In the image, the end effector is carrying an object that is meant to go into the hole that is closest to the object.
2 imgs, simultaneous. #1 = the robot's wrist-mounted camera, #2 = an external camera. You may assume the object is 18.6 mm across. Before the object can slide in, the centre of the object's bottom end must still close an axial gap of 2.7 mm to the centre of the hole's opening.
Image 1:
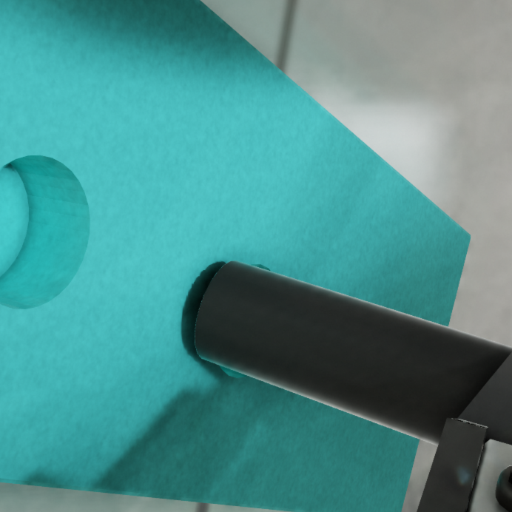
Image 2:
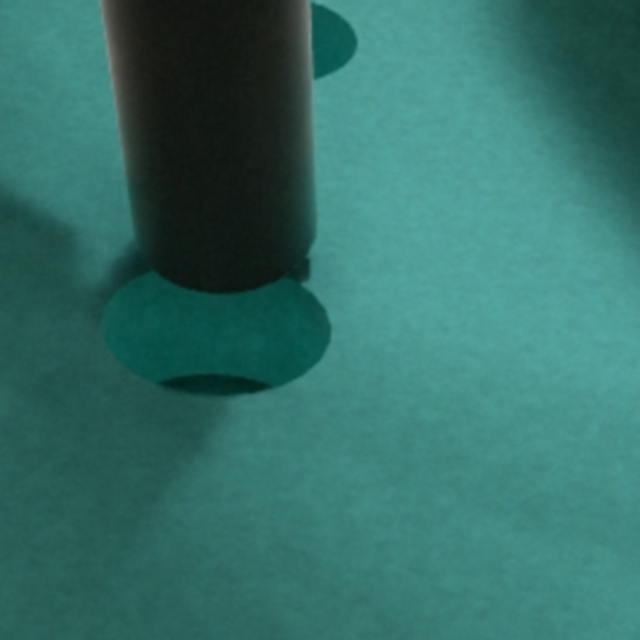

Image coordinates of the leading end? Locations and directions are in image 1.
(220, 309)
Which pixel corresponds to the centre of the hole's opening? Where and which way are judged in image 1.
(248, 320)
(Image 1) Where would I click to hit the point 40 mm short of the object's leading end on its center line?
(434, 383)
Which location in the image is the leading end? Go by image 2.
(225, 225)
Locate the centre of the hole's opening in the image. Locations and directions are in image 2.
(216, 325)
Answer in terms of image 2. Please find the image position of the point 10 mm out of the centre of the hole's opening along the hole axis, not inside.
(218, 239)
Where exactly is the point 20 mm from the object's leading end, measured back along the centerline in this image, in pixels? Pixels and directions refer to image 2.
(212, 77)
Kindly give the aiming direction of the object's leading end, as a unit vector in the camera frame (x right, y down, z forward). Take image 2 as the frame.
[0.01, 0.55, 0.83]
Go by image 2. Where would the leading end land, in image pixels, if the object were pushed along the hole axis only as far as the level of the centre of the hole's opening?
(225, 248)
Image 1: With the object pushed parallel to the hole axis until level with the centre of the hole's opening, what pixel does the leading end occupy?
(208, 307)
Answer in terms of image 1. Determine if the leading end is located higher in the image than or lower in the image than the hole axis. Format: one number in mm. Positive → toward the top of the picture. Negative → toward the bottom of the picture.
1
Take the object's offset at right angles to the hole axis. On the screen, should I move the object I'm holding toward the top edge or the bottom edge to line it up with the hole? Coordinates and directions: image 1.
bottom
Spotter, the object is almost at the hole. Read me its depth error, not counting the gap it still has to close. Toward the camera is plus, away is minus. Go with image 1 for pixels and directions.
+14 mm
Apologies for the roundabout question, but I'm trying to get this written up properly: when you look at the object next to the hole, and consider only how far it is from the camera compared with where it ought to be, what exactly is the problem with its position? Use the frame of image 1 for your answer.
It's too close to the camera
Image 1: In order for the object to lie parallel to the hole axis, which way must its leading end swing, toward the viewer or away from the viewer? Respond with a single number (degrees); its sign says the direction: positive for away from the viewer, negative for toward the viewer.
14
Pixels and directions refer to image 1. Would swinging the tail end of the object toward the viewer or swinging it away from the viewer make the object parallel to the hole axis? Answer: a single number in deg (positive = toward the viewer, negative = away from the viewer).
14
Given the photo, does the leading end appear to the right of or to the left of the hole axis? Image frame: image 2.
right
